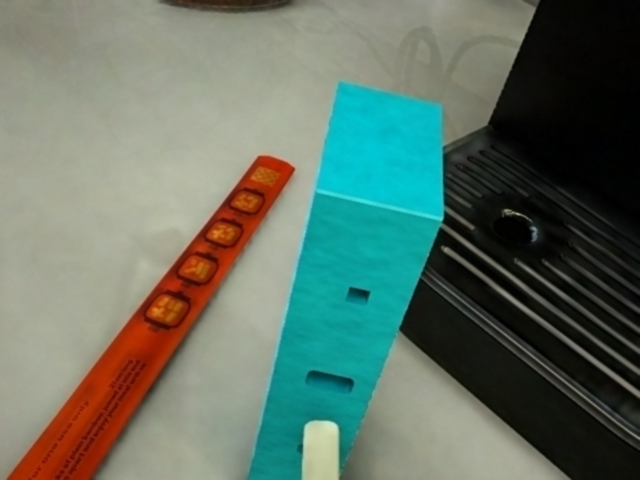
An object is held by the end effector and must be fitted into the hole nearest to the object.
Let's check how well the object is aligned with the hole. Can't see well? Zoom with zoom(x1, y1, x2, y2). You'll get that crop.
zoom(290, 320, 450, 480)
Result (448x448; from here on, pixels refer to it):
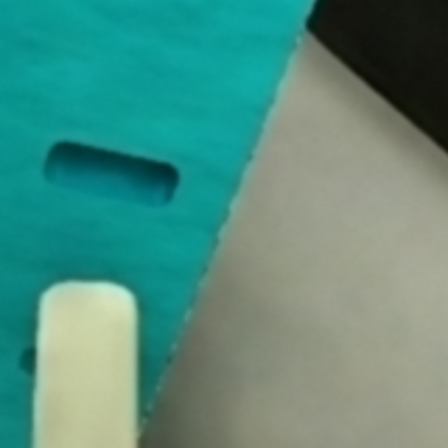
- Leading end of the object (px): (88, 287)
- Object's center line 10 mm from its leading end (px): (86, 382)
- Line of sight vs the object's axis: 58°
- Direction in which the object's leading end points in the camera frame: [0.02, -0.68, 0.73]
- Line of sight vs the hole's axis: 52°
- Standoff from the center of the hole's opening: 12.9 mm
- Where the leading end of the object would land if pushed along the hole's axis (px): (103, 179)
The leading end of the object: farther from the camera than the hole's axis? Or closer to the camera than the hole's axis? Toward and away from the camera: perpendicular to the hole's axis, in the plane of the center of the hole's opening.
Farther
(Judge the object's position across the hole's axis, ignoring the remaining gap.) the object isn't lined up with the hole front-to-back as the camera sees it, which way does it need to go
forward, toward the camera
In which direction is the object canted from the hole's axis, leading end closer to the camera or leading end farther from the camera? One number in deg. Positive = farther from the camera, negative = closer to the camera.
-2
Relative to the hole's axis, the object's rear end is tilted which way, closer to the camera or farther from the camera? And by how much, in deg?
Farther, 2°
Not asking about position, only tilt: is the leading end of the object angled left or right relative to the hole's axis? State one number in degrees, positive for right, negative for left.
-6
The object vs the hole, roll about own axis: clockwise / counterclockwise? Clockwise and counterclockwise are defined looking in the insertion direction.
Counterclockwise
